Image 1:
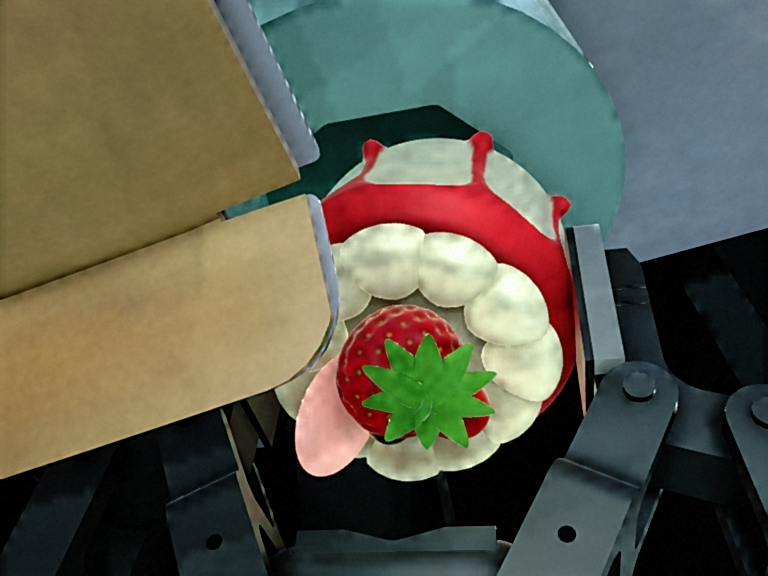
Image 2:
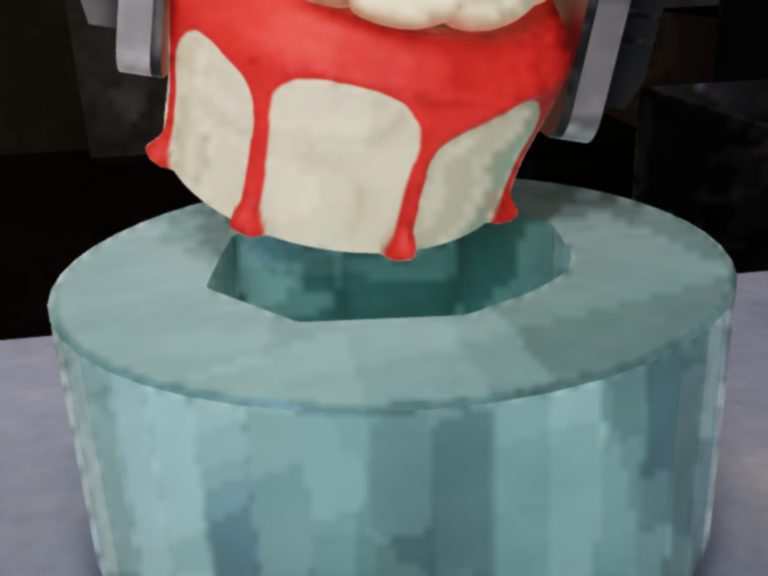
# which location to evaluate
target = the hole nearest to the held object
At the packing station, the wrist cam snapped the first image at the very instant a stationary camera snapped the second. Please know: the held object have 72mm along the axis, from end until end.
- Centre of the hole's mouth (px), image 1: [390, 226]
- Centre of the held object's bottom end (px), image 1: [433, 268]
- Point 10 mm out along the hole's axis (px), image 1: [396, 251]
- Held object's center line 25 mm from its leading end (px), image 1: [423, 321]
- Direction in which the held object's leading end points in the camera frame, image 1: [0.14, -0.48, 0.87]
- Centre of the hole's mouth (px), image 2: [389, 250]
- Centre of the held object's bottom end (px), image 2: [342, 149]
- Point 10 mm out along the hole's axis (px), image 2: [387, 200]
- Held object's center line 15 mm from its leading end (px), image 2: [356, 73]
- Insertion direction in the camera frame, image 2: [0.04, 0.93, 0.36]
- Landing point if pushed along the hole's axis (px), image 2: [348, 254]
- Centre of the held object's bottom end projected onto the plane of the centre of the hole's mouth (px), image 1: [419, 215]
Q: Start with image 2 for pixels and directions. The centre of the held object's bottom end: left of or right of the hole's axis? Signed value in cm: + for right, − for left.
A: -0.79
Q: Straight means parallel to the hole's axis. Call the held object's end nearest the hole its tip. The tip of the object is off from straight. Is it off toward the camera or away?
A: away
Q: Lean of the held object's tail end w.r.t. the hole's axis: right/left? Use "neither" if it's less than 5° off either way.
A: Right
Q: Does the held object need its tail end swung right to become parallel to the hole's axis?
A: No
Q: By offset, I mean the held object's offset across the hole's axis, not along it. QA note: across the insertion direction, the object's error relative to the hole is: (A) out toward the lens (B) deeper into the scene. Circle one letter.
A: A
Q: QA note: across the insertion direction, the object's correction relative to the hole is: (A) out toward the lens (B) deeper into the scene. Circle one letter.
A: B
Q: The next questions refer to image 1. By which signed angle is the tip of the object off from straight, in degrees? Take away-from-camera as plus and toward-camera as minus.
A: +18.4°
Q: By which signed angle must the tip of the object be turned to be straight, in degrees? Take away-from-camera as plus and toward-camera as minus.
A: -18.4°
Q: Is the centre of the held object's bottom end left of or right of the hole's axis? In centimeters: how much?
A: 0.80 cm right
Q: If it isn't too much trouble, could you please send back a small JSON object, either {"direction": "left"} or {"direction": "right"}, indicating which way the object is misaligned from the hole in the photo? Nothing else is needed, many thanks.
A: {"direction": "right"}
